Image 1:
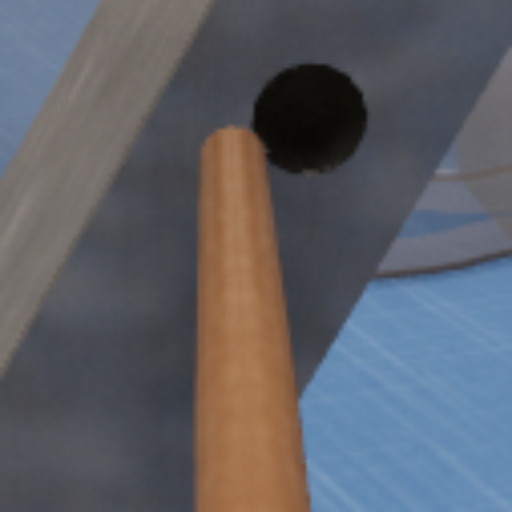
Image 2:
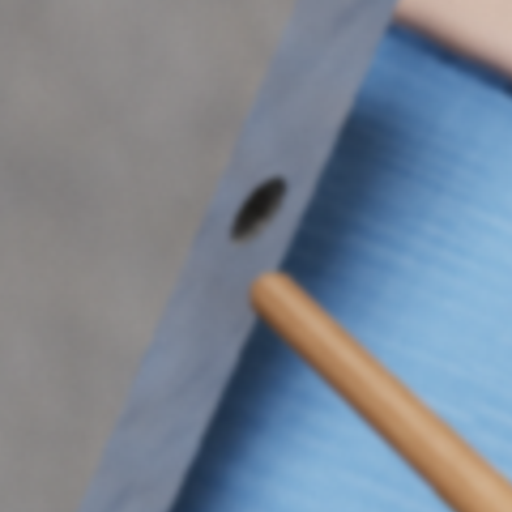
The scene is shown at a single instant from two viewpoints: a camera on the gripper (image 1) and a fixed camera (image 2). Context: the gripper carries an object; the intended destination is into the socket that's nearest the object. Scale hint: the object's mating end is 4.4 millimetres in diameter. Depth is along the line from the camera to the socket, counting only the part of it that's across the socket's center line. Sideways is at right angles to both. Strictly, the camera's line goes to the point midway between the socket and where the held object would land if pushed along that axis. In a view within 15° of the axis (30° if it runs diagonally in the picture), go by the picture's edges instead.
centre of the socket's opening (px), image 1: (309, 120)
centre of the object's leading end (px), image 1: (232, 150)
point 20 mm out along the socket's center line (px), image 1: (369, 211)
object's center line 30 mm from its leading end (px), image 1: (245, 383)
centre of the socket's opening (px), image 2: (258, 211)
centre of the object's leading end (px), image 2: (259, 282)
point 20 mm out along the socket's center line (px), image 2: (452, 341)
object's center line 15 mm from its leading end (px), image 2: (391, 409)
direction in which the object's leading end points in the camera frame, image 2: [-0.74, -0.65, 0.19]
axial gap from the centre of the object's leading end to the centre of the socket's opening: 4.6 mm
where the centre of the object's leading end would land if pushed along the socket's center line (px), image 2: (215, 252)
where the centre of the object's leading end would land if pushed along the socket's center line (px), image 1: (221, 131)
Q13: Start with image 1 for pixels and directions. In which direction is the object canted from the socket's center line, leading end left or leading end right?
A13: right
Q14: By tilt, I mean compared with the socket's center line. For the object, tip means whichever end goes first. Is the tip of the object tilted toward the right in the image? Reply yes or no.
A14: yes
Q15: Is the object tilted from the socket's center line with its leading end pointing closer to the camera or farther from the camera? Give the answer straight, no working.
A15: closer
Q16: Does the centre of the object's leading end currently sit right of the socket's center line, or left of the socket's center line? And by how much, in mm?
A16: left, 4.7 mm
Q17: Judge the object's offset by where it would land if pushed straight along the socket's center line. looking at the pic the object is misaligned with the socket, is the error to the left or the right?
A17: to the left
